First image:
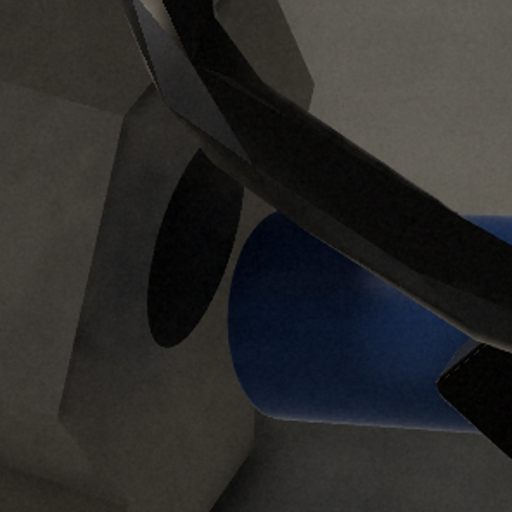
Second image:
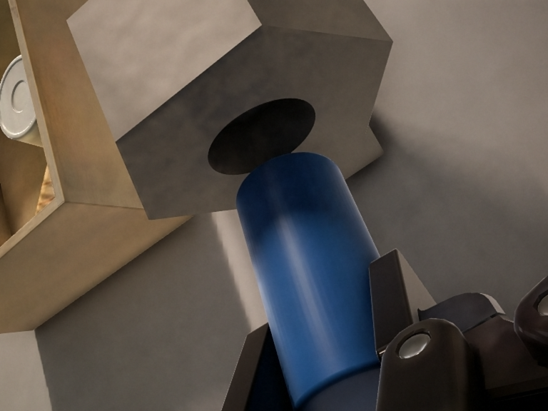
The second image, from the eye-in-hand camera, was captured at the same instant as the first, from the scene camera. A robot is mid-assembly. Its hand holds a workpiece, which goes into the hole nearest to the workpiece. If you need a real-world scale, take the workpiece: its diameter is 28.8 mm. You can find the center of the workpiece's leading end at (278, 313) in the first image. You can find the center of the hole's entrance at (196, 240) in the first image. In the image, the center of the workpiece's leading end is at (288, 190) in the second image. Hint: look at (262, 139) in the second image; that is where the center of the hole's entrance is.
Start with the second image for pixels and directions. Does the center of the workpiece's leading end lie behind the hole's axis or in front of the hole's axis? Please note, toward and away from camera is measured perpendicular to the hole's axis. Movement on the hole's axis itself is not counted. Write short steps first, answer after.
The second image: leading end at (288, 190), hole at (262, 139)
The first image: leading end at (278, 313), hole at (196, 240)
Let g be the gap along the axis, d the offset away from the second image's camera, and s the offset to the right in the second image
s ≈ -0.4 mm
In the second image it looks 15.1 mm out along the axis: 0.87 g + 0.49 d = 15.1
In the first image it looks 6.3 mm across the axis (down is positive): 0.89 d - 0.46 s = 6.3
Solving: g = 13.5 mm, d = 6.9 mm
So: Behind
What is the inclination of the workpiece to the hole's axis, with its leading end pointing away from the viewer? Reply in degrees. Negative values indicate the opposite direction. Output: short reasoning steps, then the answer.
If it were straight, the workpiece would be seen about 66° from end-on
It's seen about 49° from end-on
Its back end leans 66 - 49 = 17° toward the viewer, so its leading end points away from the viewer
So: 17
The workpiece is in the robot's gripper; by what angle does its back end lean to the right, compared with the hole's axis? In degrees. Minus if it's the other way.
-6
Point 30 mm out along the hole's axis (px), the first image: (399, 301)
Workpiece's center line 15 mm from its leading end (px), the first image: (375, 318)
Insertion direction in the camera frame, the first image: [-0.90, -0.26, 0.33]
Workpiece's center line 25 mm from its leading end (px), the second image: (316, 266)
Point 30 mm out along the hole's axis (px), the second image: (314, 235)
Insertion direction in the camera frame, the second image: [-0.42, -0.82, 0.39]
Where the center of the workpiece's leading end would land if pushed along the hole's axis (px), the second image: (267, 151)
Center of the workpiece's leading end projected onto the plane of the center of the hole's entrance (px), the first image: (190, 286)
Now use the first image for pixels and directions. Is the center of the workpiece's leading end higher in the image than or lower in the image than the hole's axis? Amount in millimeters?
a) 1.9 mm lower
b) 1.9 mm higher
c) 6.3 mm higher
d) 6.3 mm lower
d
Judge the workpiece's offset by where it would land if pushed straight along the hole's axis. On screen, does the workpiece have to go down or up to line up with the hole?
Up
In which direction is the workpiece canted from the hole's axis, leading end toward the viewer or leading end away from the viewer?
Away
